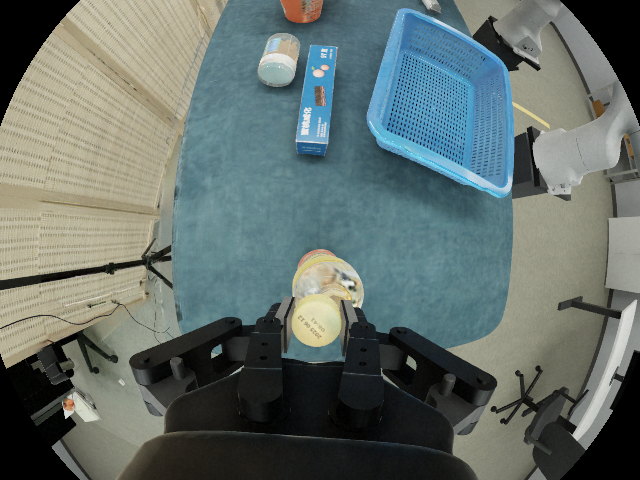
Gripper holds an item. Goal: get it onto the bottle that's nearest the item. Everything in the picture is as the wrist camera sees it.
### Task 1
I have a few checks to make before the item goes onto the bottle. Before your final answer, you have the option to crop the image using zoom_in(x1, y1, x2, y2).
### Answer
zoom_in(240, 260, 380, 400)
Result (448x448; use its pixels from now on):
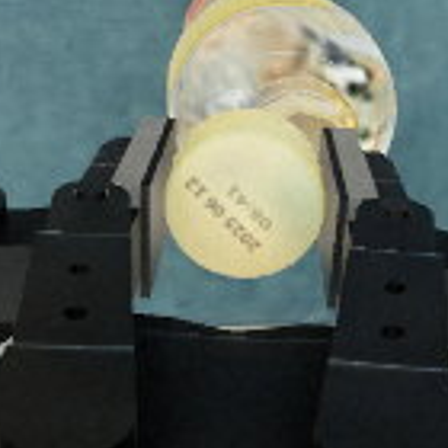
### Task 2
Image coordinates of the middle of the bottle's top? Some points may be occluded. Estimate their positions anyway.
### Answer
(302, 158)
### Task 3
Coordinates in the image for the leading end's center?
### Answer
(246, 180)
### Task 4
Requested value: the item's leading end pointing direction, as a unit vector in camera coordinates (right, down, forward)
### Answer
[0.01, 0.00, 1.00]
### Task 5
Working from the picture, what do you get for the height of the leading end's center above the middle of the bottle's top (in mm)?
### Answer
15.9
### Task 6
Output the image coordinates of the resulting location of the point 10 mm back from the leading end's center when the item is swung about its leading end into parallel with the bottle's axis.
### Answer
(248, 197)
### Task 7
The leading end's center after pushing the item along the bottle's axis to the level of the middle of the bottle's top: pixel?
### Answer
(243, 157)
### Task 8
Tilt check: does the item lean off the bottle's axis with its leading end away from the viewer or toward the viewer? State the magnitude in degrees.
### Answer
1 degree away
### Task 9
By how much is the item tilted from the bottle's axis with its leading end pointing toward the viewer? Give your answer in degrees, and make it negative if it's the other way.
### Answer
-1
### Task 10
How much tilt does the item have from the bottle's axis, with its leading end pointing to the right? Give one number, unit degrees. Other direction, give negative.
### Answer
3
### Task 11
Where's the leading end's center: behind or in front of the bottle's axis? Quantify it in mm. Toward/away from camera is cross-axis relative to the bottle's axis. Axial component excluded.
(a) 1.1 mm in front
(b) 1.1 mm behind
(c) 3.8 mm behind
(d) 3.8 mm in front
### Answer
d
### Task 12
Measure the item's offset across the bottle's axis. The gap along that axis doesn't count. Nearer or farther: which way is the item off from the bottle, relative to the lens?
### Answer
Nearer
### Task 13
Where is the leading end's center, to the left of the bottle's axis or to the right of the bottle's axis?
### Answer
left
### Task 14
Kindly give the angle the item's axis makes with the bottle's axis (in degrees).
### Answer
4
